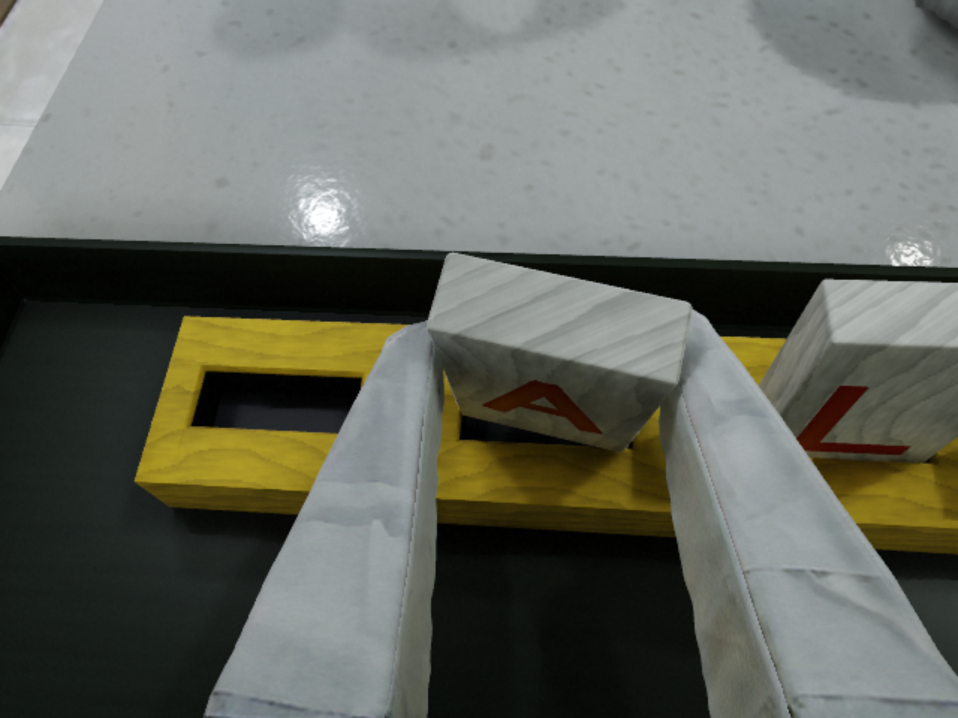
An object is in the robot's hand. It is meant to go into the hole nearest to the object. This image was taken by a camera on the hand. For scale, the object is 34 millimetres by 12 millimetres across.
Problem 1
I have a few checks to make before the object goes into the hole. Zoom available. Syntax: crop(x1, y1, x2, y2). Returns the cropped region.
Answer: crop(400, 110, 870, 580)
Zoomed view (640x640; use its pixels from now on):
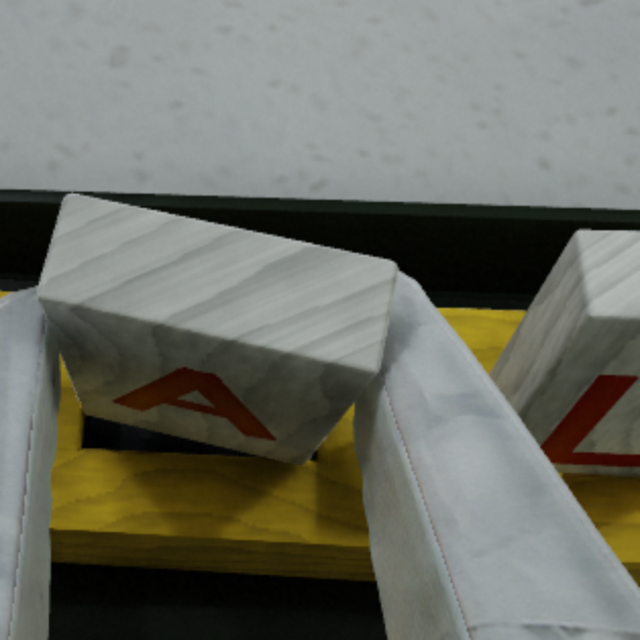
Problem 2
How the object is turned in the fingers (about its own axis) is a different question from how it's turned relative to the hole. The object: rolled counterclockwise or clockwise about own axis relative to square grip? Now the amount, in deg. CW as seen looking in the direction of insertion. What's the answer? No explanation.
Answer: 14° clockwise
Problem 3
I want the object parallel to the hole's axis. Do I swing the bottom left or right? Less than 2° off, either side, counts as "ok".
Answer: ok
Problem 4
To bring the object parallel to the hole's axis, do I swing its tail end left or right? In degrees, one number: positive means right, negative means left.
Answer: -1
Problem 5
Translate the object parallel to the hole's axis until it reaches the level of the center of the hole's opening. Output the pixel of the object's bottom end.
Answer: x=199, y=413
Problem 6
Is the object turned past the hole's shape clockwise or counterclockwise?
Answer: clockwise
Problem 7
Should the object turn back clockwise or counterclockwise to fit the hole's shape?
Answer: counterclockwise
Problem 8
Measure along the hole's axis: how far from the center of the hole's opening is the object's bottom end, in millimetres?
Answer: 4.1 mm
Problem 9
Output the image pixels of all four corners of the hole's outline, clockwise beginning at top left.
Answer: x=86, y=363, x=319, y=374, x=320, y=460, x=78, y=448
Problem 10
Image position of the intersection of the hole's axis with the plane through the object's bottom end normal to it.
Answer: x=200, y=399
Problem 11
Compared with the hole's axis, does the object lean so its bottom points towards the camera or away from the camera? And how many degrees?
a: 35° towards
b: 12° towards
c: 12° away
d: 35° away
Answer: c
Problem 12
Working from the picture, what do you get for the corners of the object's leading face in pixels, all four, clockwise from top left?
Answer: x=100, y=339, x=321, y=389, x=305, y=467, x=80, y=414
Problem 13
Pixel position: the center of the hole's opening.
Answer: x=200, y=410
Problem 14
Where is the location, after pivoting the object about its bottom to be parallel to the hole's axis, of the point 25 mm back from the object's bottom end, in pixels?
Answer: x=204, y=321
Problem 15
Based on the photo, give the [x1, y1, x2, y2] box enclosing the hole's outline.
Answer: [78, 363, 320, 460]
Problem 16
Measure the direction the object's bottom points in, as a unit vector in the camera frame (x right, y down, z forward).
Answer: [0.06, 0.27, 0.96]
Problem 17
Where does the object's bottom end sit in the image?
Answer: x=200, y=402
